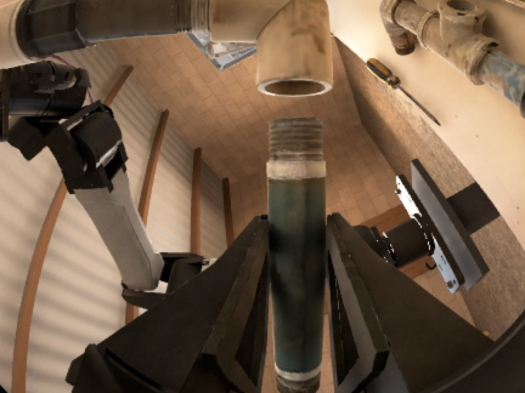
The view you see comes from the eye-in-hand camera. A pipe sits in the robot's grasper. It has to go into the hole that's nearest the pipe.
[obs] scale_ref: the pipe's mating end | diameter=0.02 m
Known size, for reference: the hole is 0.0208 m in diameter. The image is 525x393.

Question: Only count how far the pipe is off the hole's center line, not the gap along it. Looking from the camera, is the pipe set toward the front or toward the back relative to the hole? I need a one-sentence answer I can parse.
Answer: It is set toward the back.
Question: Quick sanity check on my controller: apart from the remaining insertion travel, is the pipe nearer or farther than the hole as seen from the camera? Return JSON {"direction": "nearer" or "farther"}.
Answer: {"direction": "farther"}
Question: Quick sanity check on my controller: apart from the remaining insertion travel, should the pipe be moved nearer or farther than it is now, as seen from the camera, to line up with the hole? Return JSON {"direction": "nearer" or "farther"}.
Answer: {"direction": "nearer"}
